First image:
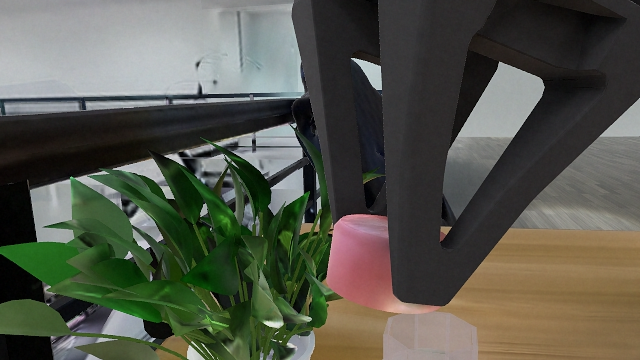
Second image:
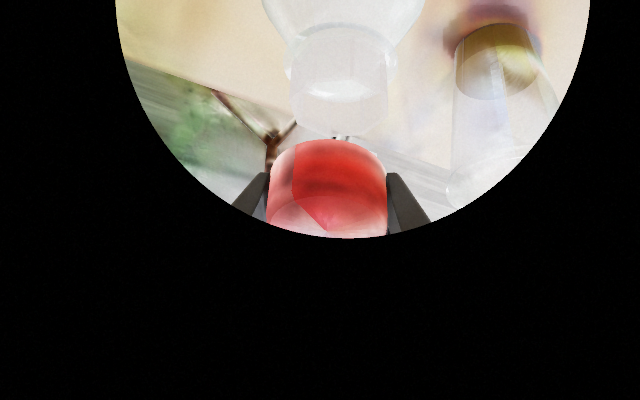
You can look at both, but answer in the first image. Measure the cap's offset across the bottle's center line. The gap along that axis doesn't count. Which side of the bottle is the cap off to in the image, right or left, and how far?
Left, 12.8 mm
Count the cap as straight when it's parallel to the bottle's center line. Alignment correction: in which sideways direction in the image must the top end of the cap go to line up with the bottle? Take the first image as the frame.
Left
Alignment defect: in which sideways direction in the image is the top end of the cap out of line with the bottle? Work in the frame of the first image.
Right
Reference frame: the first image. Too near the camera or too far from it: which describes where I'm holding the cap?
Too near the camera.
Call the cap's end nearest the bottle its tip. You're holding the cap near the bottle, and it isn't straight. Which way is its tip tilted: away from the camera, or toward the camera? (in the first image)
toward
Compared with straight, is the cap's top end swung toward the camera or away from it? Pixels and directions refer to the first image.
The top end is swung away from the camera.
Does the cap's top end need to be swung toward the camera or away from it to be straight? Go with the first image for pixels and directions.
The top end needs to be swung toward the camera.
